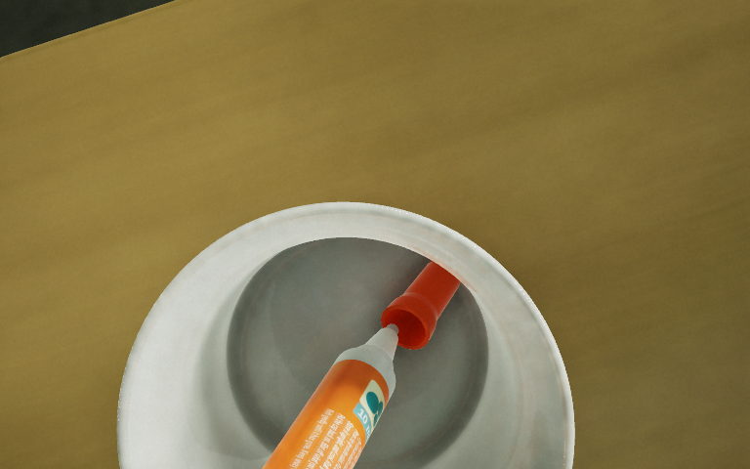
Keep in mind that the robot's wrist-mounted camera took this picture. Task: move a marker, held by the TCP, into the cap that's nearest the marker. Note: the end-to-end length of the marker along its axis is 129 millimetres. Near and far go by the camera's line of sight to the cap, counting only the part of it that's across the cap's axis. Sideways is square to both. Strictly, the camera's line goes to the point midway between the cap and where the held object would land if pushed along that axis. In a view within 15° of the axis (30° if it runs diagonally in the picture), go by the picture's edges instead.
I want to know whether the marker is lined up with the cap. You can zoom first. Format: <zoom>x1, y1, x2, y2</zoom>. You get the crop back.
<zoom>280, 250, 430, 400</zoom>
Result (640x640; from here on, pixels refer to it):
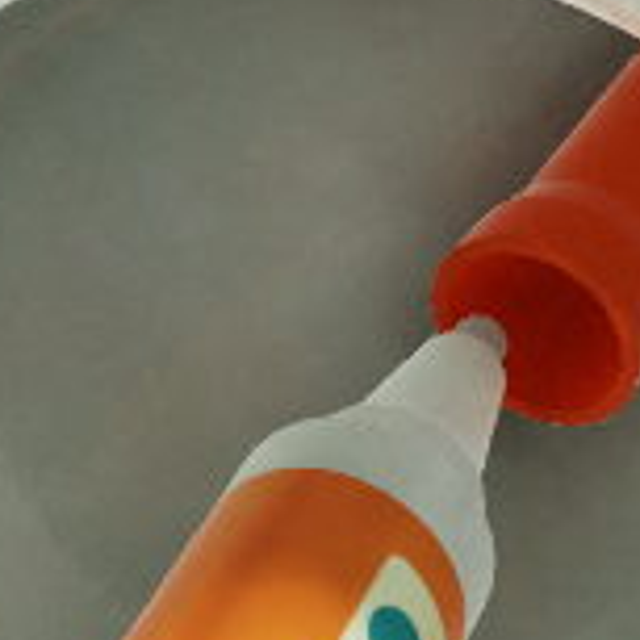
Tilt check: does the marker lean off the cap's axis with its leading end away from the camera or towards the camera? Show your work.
If it were straight, the marker would be seen about 47° from end-on
It's seen about 35° from end-on
Its tail end leans 47 - 35 = 12° towards the camera, so its leading end points away from the camera
Answer: away
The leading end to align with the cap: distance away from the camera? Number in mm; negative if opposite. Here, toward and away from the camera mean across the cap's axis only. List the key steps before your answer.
Leading end at (484, 334), cap at (533, 332)
Gap along the axis ≈ 1.3 mm
Pushed straight in, it lands at (492, 323)
Its miss has a component of 17.2 px away from the camera
Scale that way ≈ 10.39 px/mm
Offset = 17.2 / 10.39 = 1.7 mm
Answer: -1.7
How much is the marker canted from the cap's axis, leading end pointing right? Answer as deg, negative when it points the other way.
-3
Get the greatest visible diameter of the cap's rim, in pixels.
194
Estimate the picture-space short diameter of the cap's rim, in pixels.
133
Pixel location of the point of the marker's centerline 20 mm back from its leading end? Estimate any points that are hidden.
(387, 495)
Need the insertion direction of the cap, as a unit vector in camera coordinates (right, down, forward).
[0.46, -0.49, 0.74]
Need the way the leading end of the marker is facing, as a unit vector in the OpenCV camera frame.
[0.32, -0.38, 0.87]
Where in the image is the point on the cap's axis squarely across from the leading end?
(525, 344)
